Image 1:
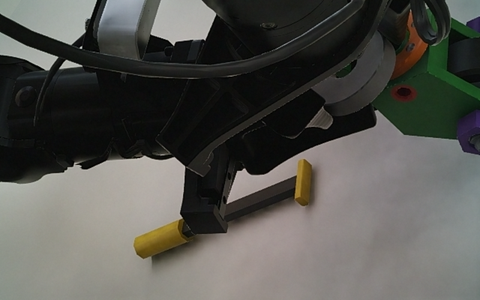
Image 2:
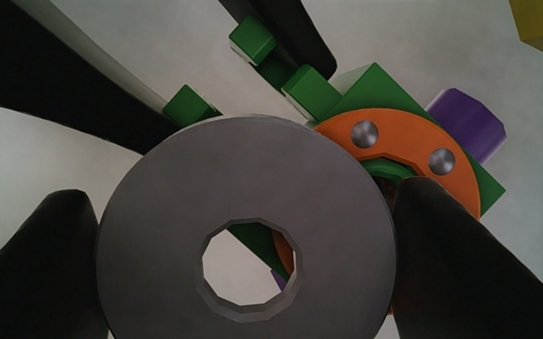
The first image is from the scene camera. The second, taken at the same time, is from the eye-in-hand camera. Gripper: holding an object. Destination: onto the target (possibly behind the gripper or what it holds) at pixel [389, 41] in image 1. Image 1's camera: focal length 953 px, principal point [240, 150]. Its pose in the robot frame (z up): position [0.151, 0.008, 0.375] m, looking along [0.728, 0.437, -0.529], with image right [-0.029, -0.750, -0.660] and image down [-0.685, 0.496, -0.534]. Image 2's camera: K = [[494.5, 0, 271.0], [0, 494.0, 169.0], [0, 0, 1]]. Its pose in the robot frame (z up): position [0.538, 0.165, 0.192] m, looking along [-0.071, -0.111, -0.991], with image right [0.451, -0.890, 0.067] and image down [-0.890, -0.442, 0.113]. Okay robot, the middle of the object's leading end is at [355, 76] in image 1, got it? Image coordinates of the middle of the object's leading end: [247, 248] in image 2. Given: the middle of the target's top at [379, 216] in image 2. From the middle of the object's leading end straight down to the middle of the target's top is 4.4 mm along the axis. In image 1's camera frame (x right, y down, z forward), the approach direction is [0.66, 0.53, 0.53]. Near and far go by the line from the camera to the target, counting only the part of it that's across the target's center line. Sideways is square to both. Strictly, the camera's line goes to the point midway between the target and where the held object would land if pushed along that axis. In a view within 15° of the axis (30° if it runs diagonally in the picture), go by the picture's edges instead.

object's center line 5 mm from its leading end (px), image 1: [350, 70]
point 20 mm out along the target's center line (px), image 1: [365, 17]
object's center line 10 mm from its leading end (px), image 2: [249, 269]
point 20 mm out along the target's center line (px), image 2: [419, 244]
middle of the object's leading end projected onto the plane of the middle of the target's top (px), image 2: [247, 242]
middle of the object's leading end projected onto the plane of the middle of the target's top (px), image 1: [361, 81]

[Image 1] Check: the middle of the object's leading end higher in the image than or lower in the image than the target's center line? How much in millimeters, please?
lower, 23.8 mm

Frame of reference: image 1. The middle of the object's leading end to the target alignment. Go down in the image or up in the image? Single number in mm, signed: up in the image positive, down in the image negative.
23.8

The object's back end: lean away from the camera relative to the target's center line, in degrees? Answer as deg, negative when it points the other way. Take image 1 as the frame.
-2.9

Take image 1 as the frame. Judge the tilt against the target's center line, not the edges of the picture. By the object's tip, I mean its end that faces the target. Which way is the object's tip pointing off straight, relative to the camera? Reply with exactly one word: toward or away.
away

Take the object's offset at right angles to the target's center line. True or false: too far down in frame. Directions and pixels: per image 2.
True

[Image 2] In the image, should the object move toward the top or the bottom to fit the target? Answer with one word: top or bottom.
top
